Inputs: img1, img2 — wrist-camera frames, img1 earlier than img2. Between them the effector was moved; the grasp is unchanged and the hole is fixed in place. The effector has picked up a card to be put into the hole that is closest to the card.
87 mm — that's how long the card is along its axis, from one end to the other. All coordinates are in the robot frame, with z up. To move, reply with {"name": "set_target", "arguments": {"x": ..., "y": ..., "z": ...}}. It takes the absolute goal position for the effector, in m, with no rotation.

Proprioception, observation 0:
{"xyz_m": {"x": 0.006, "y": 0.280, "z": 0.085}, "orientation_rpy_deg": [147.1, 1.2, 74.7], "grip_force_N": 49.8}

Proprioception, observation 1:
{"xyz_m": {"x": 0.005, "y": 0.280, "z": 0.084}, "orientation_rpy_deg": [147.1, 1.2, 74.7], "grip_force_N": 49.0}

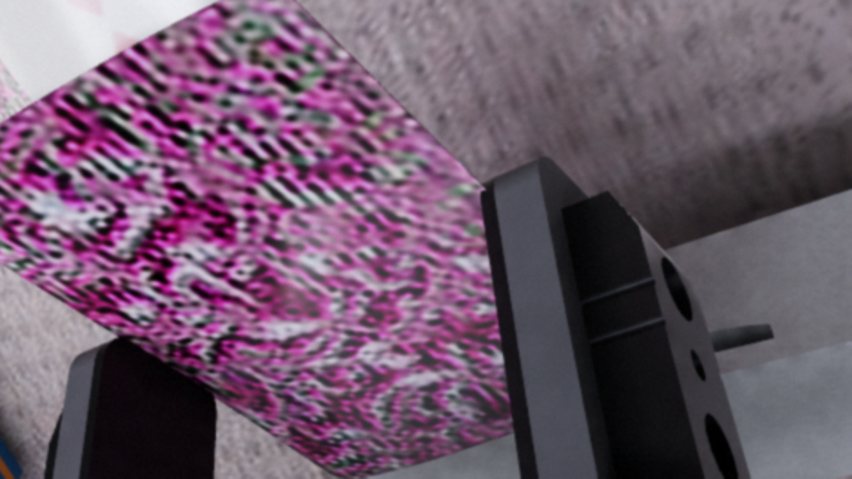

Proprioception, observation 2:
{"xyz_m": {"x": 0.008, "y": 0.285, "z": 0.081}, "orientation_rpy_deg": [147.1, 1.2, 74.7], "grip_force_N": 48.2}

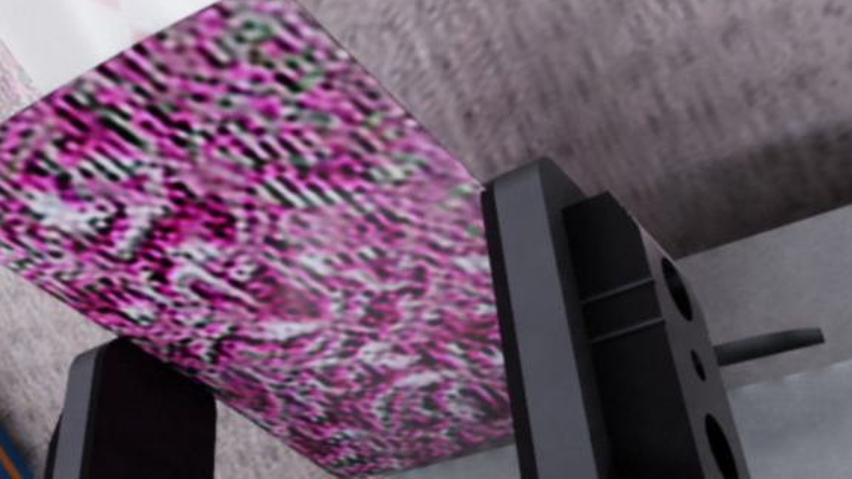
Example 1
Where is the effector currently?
{"x": 0.008, "y": 0.285, "z": 0.081}
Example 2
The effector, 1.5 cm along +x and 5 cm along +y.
{"name": "set_target", "arguments": {"x": 0.023, "y": 0.335, "z": 0.081}}
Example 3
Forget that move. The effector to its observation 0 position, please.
{"name": "set_target", "arguments": {"x": 0.006, "y": 0.280, "z": 0.085}}
